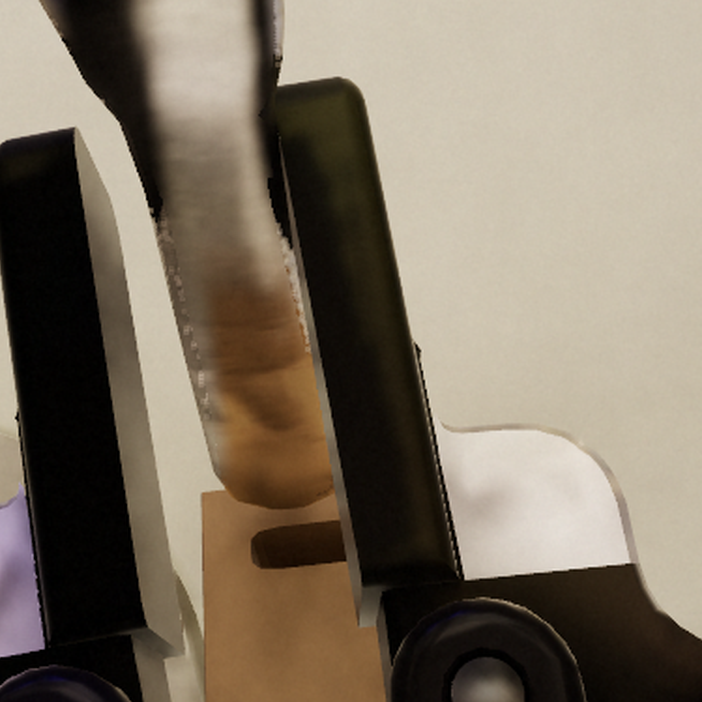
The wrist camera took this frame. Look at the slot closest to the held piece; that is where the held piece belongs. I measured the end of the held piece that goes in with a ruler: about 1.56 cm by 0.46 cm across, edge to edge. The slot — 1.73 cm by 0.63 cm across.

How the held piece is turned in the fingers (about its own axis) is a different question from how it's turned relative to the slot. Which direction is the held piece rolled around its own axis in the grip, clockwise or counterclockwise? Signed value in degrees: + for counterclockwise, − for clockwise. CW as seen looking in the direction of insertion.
-3
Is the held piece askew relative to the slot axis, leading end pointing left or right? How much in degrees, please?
Left, 1°
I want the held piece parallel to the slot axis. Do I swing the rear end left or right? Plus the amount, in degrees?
Left, 1°
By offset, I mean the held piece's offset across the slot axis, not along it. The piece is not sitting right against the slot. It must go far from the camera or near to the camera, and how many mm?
Near to the camera, by 5 mm.
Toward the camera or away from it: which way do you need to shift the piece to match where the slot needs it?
Toward
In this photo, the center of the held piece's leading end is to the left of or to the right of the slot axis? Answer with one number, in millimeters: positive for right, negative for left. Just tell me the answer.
-2
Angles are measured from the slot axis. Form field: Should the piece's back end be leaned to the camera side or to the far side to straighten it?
The back end should be leaned 19° to the far side.
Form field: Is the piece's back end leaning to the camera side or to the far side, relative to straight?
The back end leans 19° to the camera side.
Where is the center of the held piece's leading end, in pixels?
(288, 497)
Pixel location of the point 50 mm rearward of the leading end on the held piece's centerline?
(258, 375)
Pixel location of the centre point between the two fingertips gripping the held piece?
(203, 158)
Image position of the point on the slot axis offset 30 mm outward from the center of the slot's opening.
(277, 409)
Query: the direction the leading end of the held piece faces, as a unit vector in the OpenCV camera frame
[0.15, 0.37, 0.92]
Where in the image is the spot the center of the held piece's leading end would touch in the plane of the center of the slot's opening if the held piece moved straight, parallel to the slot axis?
(293, 513)
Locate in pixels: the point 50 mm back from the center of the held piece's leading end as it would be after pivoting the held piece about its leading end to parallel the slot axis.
(211, 249)
